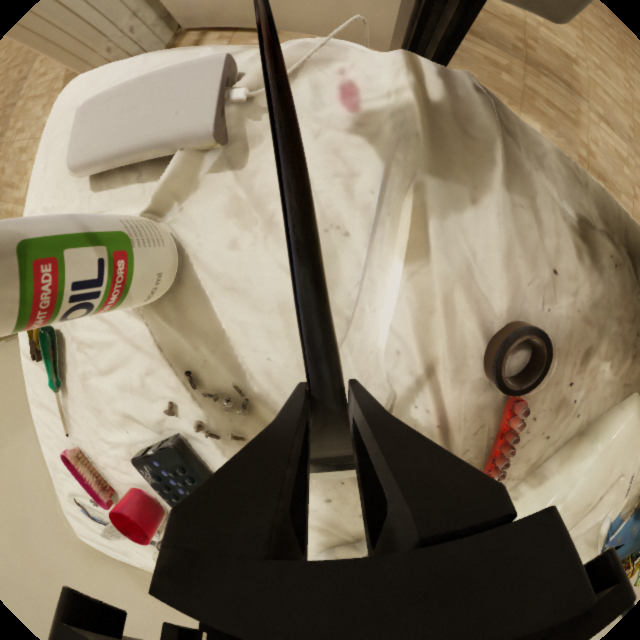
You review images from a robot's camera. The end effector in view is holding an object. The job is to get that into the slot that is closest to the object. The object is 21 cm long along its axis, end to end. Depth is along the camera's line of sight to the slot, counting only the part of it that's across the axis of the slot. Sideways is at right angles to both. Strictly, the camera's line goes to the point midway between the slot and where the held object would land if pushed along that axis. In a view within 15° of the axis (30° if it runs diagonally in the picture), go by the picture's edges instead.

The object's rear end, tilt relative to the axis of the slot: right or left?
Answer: Right

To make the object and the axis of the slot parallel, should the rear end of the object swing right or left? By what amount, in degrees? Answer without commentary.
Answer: 4 degrees left

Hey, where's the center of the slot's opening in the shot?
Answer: (344, 460)

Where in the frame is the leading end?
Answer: (340, 461)

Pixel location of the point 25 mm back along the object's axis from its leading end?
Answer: (337, 450)

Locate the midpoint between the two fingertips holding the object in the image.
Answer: (328, 392)

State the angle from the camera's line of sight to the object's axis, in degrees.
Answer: 16

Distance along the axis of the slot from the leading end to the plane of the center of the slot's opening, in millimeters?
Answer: 1.5 mm

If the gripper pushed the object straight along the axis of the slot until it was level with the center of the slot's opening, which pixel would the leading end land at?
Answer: (340, 462)

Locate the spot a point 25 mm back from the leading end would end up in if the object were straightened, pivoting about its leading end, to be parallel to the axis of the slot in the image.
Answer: (334, 451)
